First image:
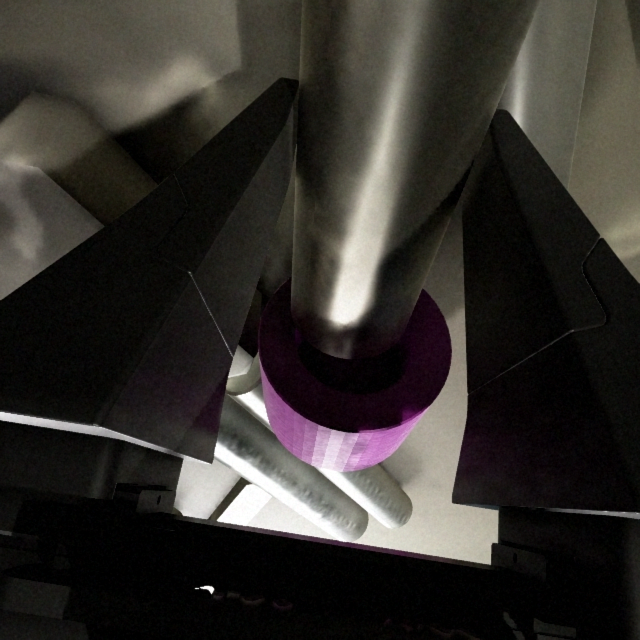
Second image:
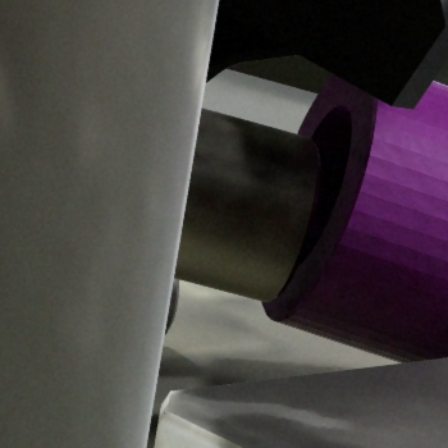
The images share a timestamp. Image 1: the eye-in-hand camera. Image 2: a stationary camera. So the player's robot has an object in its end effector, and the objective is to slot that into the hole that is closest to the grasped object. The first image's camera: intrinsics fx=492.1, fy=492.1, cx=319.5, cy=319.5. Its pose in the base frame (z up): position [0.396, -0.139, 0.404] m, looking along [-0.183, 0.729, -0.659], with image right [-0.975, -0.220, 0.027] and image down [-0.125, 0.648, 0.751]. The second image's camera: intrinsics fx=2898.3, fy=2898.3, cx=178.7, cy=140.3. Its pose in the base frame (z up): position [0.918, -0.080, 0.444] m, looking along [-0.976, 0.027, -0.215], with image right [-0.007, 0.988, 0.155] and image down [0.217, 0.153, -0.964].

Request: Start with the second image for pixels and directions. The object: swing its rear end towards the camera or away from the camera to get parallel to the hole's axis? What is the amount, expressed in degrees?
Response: Towards, 1°

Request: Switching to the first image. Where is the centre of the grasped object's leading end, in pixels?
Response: [349, 309]

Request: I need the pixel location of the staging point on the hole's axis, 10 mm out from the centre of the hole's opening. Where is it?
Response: [360, 319]

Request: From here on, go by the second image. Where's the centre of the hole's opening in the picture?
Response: [314, 187]

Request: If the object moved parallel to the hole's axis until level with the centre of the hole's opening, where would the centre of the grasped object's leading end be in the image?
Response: [302, 224]

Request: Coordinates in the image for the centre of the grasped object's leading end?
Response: [292, 221]

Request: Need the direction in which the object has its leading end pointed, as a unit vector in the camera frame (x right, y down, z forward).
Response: [0.94, 0.26, 0.21]

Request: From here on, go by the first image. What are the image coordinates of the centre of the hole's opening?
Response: [355, 336]

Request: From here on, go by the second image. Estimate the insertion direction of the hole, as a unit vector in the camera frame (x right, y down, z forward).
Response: [0.92, 0.32, 0.23]

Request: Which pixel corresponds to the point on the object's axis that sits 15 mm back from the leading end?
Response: [221, 201]

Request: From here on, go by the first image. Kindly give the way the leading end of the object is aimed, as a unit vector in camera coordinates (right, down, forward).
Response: [-0.07, 0.54, 0.84]

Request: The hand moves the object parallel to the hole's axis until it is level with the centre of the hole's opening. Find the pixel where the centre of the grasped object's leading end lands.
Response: [348, 313]

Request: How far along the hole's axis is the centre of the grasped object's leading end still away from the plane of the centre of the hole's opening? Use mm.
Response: 2.2 mm

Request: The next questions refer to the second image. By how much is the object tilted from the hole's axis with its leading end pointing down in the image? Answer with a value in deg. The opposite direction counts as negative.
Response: -4

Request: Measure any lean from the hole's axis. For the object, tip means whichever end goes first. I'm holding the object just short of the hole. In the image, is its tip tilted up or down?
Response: Up

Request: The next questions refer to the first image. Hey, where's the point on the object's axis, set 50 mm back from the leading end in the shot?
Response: [379, 171]

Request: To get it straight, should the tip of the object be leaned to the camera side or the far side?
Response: Lean it 4° to the far side.

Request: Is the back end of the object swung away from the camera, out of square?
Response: Yes
